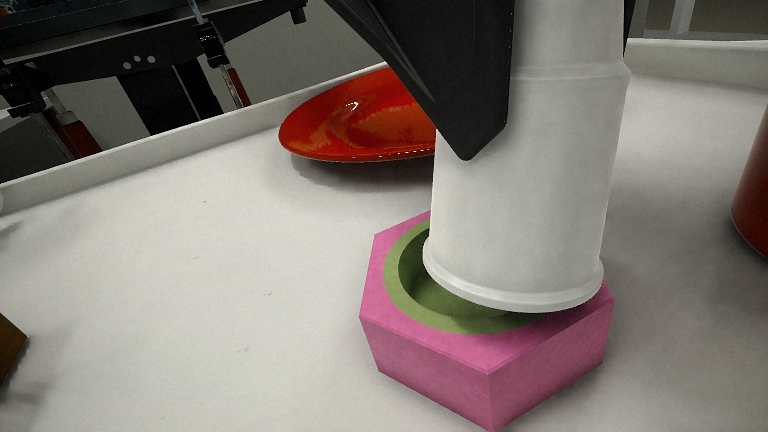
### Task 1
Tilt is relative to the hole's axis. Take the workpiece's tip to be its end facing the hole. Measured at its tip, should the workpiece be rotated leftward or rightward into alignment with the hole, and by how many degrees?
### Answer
Rightward, 8°

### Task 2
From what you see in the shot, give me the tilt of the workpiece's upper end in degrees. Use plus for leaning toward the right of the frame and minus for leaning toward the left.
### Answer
8°

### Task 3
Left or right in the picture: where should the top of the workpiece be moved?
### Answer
Left

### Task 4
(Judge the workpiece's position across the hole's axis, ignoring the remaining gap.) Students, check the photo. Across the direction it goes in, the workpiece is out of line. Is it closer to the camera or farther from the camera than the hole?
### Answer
Closer

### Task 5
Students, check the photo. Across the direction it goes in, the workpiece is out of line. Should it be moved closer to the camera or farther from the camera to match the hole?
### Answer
Farther

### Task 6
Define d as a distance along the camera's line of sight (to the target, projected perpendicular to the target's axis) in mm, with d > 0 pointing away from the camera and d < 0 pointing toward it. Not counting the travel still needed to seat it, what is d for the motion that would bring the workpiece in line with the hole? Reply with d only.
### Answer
10

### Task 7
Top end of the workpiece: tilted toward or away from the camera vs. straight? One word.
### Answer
away

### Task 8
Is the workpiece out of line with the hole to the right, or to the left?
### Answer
right
